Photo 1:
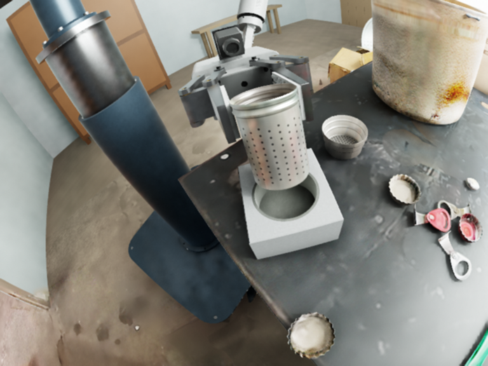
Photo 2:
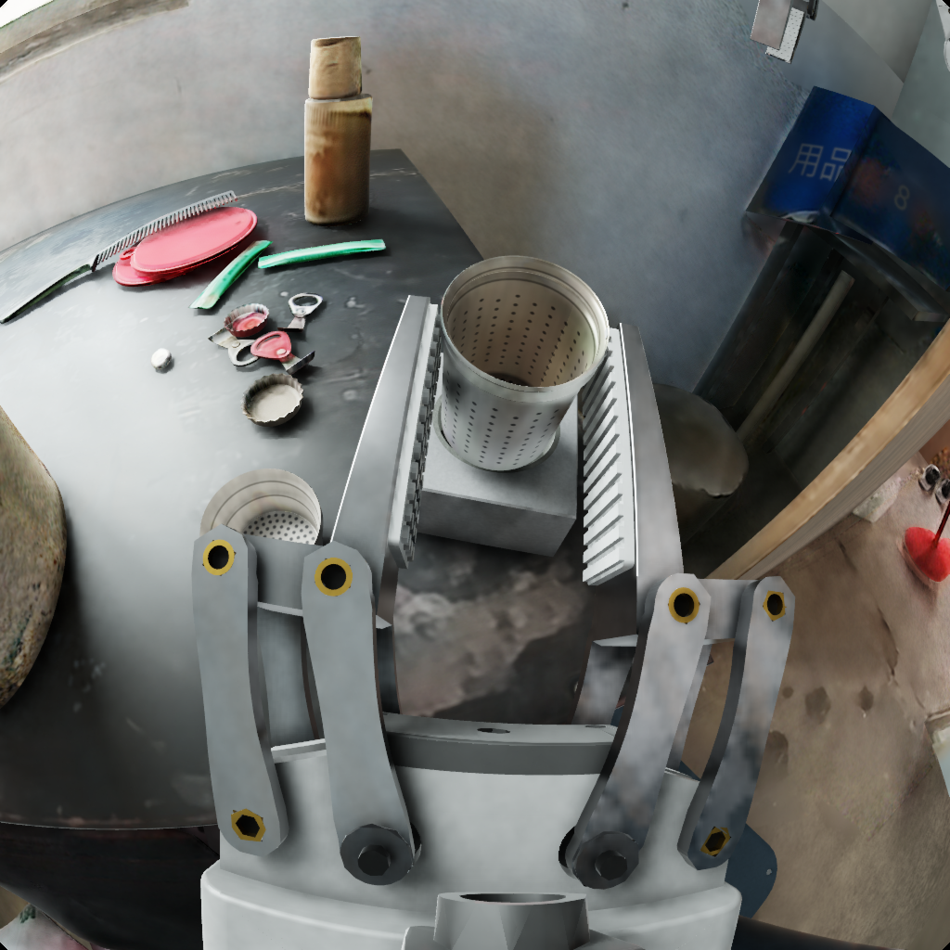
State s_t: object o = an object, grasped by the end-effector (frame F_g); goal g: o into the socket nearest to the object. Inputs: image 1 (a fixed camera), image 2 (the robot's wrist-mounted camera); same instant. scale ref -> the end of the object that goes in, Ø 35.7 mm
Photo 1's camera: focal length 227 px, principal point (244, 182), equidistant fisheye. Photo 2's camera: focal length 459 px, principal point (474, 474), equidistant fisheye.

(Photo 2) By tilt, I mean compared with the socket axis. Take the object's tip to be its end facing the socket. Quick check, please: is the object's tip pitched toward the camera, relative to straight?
No

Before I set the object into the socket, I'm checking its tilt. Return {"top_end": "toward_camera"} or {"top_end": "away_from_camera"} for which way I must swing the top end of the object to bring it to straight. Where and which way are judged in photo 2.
{"top_end": "away_from_camera"}

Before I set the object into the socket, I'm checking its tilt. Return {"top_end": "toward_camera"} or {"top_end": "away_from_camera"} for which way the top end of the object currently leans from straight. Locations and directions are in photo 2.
{"top_end": "toward_camera"}

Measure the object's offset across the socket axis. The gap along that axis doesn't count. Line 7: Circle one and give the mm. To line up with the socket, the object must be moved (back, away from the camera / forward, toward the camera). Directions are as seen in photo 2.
Back, away from the camera, 7.7 mm

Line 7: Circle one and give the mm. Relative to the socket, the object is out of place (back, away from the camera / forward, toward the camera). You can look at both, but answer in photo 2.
Forward, toward the camera, 7.7 mm

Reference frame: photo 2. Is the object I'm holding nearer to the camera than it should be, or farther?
It's nearer than it should be.
